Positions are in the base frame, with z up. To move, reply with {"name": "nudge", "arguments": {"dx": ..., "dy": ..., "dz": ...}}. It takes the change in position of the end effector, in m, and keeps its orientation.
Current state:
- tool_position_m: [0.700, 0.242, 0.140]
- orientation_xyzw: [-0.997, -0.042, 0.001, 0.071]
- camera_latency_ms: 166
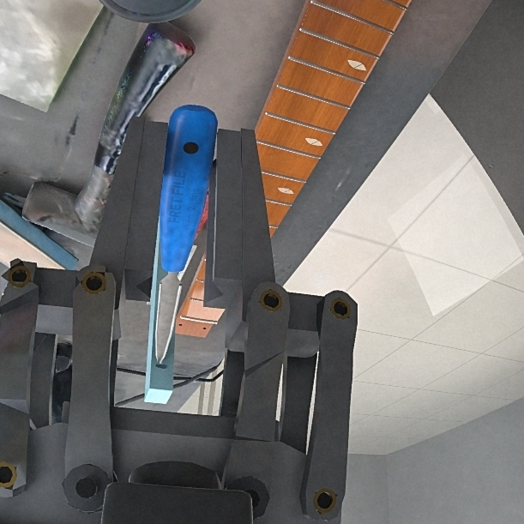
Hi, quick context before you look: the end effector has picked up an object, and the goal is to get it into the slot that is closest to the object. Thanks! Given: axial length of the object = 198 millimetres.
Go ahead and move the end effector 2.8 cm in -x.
{"name": "nudge", "arguments": {"dx": -0.028, "dy": 0.000, "dz": 0.000}}
